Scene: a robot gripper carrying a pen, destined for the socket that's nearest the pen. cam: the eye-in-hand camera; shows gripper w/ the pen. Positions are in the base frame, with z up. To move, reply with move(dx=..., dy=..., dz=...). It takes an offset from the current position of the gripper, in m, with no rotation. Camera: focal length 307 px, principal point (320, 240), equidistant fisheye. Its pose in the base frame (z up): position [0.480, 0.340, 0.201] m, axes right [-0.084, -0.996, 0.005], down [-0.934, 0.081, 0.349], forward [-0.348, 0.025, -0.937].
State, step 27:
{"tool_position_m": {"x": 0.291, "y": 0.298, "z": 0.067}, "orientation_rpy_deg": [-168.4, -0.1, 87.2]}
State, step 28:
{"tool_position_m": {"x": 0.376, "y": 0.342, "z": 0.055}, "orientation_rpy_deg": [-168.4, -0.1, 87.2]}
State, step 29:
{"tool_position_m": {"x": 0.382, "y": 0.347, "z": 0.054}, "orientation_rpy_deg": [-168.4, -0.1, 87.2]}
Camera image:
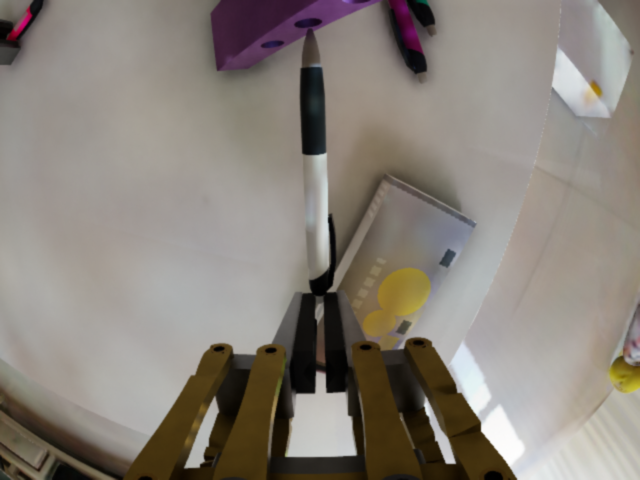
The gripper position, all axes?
{"x": 0.382, "y": 0.347, "z": 0.054}
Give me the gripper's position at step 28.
{"x": 0.376, "y": 0.342, "z": 0.055}
